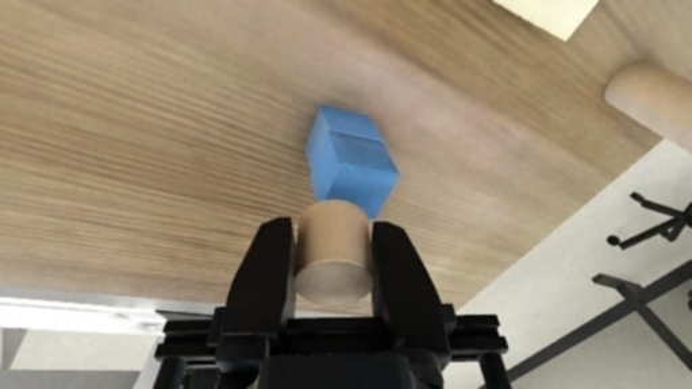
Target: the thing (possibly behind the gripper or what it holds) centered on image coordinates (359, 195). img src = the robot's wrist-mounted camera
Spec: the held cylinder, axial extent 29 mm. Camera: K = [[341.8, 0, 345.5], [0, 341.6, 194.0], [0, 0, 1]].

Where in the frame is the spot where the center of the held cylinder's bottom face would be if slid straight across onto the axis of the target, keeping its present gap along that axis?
[366, 214]

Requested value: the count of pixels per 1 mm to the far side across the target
1.6

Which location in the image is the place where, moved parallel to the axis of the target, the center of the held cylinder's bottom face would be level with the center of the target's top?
[328, 204]

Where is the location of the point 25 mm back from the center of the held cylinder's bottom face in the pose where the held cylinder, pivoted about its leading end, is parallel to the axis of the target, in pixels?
[347, 273]

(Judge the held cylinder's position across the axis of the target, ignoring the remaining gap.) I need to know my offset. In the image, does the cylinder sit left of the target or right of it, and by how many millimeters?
Left of it, 14 mm

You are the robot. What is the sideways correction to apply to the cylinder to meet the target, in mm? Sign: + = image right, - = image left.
+14 mm

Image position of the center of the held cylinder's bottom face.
[333, 223]

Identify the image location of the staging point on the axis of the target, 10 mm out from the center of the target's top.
[365, 211]

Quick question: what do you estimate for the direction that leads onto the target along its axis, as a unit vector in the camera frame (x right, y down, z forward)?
[-0.23, -0.66, 0.71]

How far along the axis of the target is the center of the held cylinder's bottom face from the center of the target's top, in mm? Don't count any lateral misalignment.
12 mm

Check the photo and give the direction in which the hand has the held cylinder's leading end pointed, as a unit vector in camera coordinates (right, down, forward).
[-0.03, -0.68, 0.73]

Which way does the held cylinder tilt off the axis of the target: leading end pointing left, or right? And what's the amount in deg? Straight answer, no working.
right, 11°

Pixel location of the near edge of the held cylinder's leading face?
[324, 199]

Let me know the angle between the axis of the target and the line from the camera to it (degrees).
46°

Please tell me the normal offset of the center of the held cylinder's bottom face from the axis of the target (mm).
14 mm
